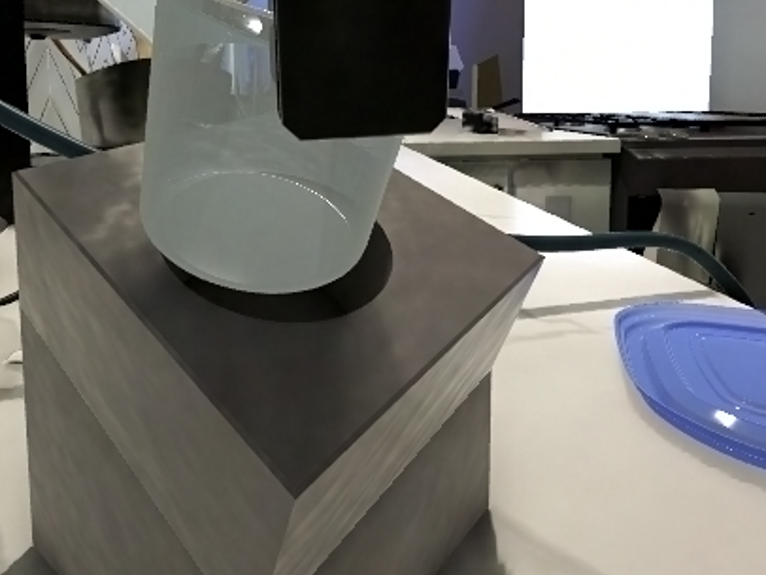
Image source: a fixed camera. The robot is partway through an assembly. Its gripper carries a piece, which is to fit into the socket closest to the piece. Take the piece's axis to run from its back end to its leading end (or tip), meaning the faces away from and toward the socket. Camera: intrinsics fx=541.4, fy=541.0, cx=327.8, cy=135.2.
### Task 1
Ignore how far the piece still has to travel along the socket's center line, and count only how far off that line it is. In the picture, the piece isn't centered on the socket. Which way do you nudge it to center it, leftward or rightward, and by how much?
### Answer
Rightward, 5 mm

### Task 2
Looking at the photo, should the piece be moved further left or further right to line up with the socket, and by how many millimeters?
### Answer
Further right, 5 mm

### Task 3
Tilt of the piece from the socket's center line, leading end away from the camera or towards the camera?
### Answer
towards
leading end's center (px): (256, 221)
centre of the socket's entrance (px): (279, 233)
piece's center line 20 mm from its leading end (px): (274, 134)
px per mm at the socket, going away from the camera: 3.0
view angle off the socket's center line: 53°
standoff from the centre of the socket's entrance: 1 mm
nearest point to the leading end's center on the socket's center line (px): (280, 227)
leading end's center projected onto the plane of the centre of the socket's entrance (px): (254, 227)
